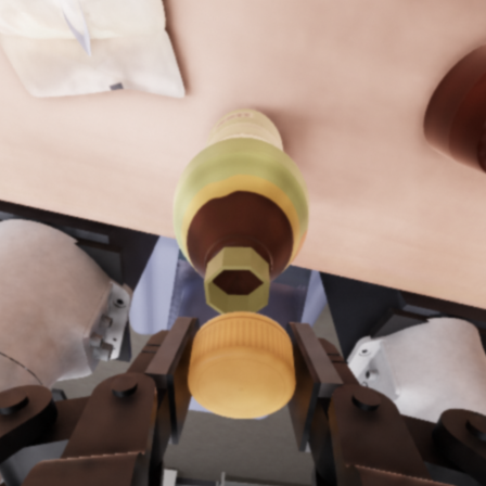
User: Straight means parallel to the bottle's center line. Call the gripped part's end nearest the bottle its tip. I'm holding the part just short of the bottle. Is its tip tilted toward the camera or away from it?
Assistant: Away from the camera.
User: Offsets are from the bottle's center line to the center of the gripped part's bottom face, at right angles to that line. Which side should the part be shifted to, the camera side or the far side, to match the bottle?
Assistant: The camera side, 1.8 mm.
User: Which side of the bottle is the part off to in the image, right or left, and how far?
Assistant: Right, 2.7 mm
